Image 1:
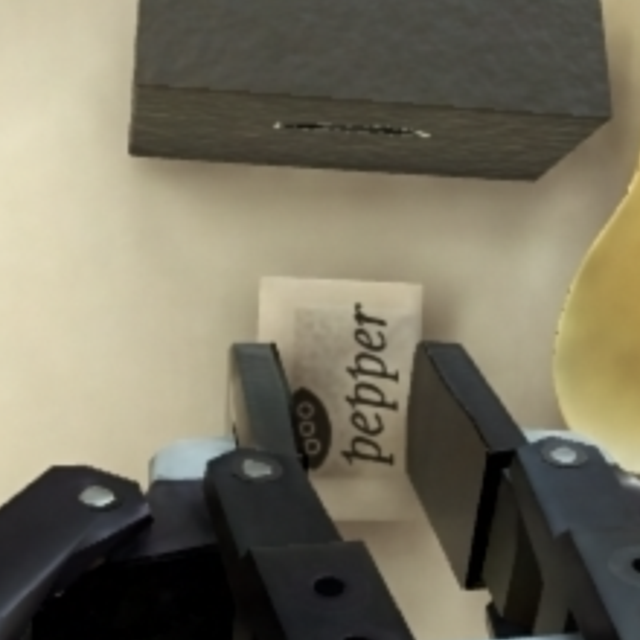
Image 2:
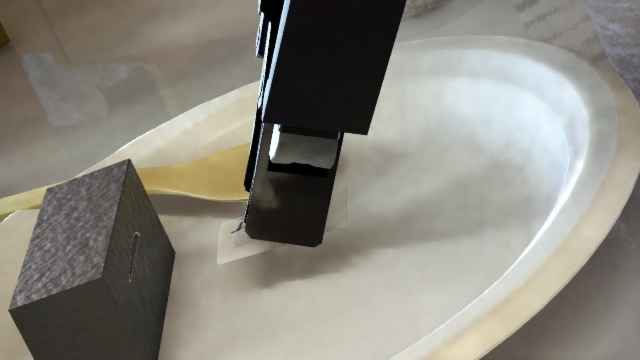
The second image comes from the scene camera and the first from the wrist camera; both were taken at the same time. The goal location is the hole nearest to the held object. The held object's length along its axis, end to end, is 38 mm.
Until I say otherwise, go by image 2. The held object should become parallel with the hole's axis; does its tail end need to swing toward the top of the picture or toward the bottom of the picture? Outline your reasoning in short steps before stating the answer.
Leading end at [219, 241]
30 mm back along its center line: [320, 210]
If it were straight, that would be at [318, 206]
The difference has a component of 5.1 px toward the bottom of the picture
At about 3.59 px/mm, that's 5.1 / 3.59 = 1.4 mm
Its tail end leans asin(1.4 / 30) = 3° that way, so its leading end points toward the top of the picture
Answer: Up
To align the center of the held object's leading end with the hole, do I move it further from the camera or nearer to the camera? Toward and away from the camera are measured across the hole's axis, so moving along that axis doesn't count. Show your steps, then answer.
Image 2: leading end at [219, 241], hole at [132, 253]
Image 1: leading end at [343, 280], hole at [342, 127]
Let g be the gap along the axis, d the offset away from image 2's camera, and s the offset downward in image 2
s ≈ 5.0 mm
In image 2 it looks 23.8 mm out along the axis: 0.97 g + 0.26 d = 23.8
In image 1 it looks 0.4 mm across the axis (right is positive): 0.82 d - 0.58 s = 0.4
Solving: g = 23.5 mm, d = 4.0 mm
Answer: Nearer
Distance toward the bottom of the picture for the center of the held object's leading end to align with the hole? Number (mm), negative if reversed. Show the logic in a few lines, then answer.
Leading end at [219, 241], hole at [132, 253]
Gap along the axis ≈ 23.6 mm
Pushed straight in, it lands at [142, 269]
Its miss has a component of 17.7 px toward the bottom of the picture
Scale that way ≈ 3.55 px/mm
Offset = 17.7 / 3.55 = 5.0 mm
Answer: -5.0
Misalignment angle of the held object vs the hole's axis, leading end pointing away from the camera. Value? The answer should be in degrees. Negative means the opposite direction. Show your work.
If it were straight, the held object would be seen about 77° from end-on
It's seen about 78° from end-on
Its tail end leans 78 - 77 = 1° further from the camera, so its leading end points nearer to the camera
Answer: -1
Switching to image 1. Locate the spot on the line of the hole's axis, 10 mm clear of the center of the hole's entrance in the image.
[341, 187]
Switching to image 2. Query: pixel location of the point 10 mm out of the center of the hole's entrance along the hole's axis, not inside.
[165, 242]
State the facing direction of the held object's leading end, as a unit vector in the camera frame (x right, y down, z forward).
[-0.95, 0.29, 0.14]
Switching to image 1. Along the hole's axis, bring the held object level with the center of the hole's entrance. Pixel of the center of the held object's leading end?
[344, 140]
